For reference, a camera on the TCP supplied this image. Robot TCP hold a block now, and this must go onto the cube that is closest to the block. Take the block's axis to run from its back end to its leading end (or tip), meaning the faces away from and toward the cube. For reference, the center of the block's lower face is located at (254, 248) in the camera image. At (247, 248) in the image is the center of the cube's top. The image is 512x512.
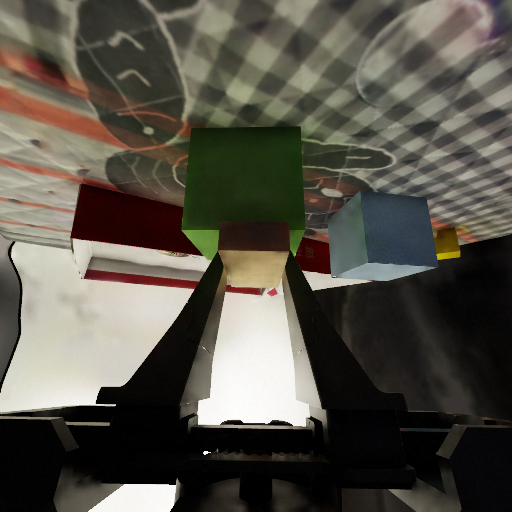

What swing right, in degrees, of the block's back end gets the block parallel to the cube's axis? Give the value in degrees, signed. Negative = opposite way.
0.2
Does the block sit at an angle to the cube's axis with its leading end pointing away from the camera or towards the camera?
away
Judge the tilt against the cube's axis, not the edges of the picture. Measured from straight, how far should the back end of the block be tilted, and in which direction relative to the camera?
5.4°, away from the camera
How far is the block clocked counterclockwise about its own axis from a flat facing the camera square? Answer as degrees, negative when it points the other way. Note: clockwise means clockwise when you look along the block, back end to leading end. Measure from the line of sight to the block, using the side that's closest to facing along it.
0.9
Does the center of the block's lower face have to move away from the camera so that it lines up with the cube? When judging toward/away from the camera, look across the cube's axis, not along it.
yes
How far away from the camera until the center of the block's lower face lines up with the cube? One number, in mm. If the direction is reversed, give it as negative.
14.5
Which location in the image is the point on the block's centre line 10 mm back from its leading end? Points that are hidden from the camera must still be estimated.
(254, 266)
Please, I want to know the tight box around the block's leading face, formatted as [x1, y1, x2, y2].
[219, 220, 289, 267]
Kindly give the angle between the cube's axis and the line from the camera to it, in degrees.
72.8
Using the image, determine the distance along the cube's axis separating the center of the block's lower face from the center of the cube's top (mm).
4.4
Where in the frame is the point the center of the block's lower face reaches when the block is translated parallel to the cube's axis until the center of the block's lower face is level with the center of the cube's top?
(255, 240)
